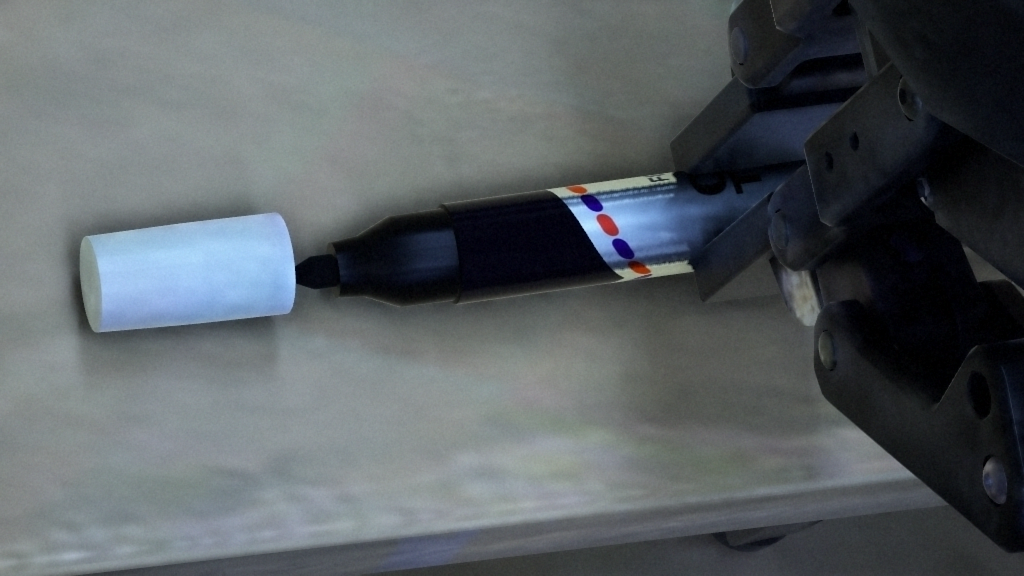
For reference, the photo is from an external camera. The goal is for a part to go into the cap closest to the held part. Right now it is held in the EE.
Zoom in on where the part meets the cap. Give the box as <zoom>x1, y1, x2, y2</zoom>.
<zoom>230, 130, 480, 380</zoom>
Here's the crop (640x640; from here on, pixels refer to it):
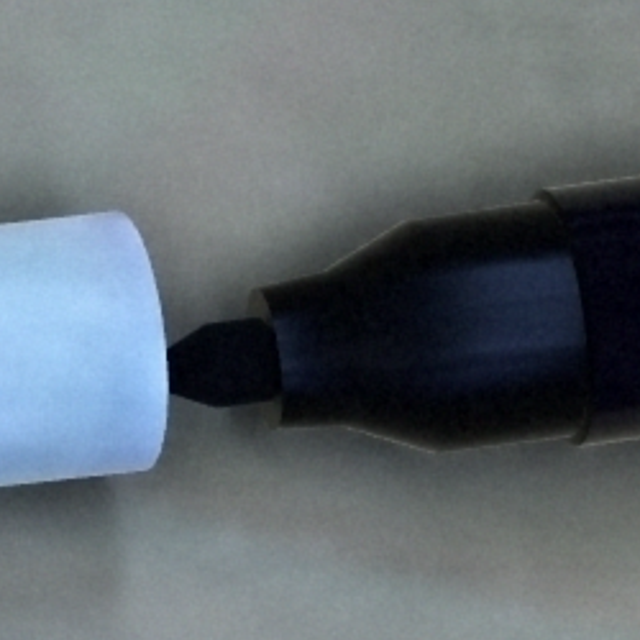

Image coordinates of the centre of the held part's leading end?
(152, 374)

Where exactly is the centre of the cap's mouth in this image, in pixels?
(130, 340)

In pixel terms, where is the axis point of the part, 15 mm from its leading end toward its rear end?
(413, 338)

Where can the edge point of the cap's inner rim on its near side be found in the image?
(163, 336)

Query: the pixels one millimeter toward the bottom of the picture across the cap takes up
18.1

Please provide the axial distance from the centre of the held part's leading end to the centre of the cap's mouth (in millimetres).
1

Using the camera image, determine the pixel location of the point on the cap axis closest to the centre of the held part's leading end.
(154, 338)

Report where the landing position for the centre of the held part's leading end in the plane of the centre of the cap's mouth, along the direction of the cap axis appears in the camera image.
(128, 376)

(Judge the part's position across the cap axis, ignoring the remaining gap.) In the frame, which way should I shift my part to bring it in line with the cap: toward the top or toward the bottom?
top

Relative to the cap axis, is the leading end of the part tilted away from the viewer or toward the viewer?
Away
